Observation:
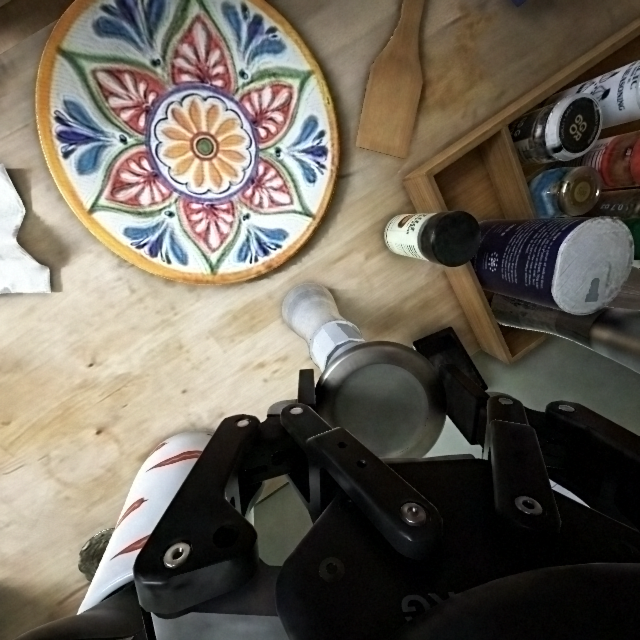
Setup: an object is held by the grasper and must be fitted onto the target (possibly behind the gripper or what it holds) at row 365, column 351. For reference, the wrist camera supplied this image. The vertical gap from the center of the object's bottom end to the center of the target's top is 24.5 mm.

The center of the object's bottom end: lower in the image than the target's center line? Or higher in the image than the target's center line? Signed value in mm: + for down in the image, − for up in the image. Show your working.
Leading end at (361, 376), target at (351, 365)
Gap along the axis ≈ 24.5 mm
Pushed straight on, it lands at (350, 362)
Its miss has a component of 3.1 px up in the image
Scale that way ≈ 1.26 px/mm
Offset = 3.1 / 1.26 = 2.5 mm
Final answer: -2.5
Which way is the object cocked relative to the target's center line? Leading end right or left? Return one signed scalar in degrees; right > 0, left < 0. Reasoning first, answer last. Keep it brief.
Leading end at (361, 376)
50 mm back along its center line: (375, 401)
If it were straight, that would be at (393, 418)
The difference has a component of 17.4 px left
At about 1.83 px/mm, that's 17.4 / 1.83 = 9.5 mm
Its back end leans asin(9.5 / 50) = 11° that way, so its leading end points right
Final answer: 11
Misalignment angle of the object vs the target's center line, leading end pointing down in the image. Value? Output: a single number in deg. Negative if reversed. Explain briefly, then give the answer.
Leading end at (361, 376)
50 mm back along its center line: (375, 401)
If it were straight, that would be at (393, 418)
The difference has a component of 17.4 px up in the image
At about 1.72 px/mm, that's 17.4 / 1.72 = 10.1 mm
Its back end leans asin(10.1 / 50) = 12° that way, so its leading end points down in the image
Final answer: 12
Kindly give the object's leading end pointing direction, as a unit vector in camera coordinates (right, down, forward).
[-0.02, -0.08, 1.00]
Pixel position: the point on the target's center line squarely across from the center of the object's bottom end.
(362, 380)
